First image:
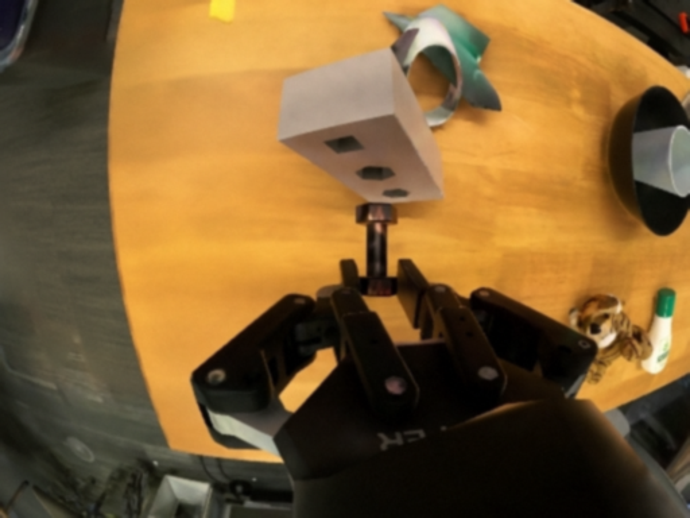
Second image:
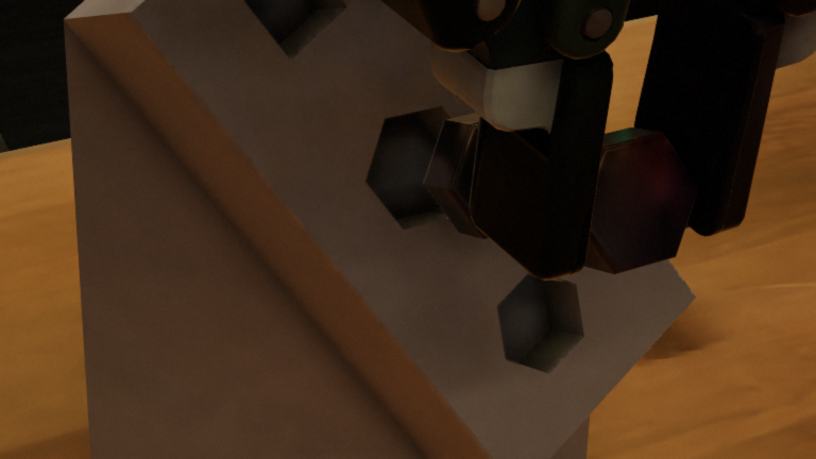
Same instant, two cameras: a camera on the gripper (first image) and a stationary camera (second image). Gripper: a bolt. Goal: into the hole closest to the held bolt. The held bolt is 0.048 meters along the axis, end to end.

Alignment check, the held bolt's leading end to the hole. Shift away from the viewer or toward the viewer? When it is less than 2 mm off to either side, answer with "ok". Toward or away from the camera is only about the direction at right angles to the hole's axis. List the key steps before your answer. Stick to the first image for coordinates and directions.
The first image: leading end at [376, 205], hole at [375, 173]
The second image: leading end at [475, 168], hole at [422, 167]
Let g be the gap along the axis, d the offset away from the first image's camera, and s the offset to the right in the first image
s ≈ 0.8 mm
In the first image it looks 16.9 mm out along the axis: 0.93 g + 0.36 d = 16.9
In the second image it looks -0.5 mm across the axis (down is positive): 0.91 d - 0.42 s = -0.5
Solving: g = 18.2 mm, d = -0.2 mm
So: ok
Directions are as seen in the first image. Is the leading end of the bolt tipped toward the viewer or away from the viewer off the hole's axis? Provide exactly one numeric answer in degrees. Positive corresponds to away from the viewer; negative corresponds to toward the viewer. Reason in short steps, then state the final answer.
If it were straight, the bolt would be seen about 74° from end-on
It's seen about 79° from end-on
Its rear end leans 79 - 74 = 5° away from the viewer, so its leading end points toward the viewer
So: -5
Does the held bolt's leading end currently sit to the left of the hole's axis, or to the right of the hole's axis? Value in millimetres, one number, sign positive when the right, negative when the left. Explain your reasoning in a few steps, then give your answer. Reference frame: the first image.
Leading end at [376, 205], hole at [375, 173]
Gap along the axis ≈ 18.2 mm
Pushed straight in, it lands at [376, 173]
Its miss has a component of 1.4 px to the right
Scale that way ≈ 1.81 px/mm
Offset = 1.4 / 1.81 = 0.8 mm
So: 0.8
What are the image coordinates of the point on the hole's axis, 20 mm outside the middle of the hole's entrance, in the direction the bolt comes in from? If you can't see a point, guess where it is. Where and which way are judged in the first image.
[375, 208]
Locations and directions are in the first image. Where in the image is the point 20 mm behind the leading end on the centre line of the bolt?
[376, 242]
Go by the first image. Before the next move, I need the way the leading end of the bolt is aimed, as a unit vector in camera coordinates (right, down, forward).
[0.01, -1.00, 0.02]
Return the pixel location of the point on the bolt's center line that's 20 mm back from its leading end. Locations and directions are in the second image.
[539, 182]
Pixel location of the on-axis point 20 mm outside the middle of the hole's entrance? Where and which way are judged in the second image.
[477, 171]
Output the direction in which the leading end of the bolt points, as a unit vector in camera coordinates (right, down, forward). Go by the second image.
[-0.49, -0.14, 0.86]
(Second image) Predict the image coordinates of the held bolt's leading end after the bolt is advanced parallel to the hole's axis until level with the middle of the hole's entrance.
[425, 165]
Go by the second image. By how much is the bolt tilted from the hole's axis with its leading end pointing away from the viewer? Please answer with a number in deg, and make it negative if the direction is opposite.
-2
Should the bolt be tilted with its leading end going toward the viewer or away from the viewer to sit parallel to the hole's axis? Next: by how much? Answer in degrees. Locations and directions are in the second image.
2° away
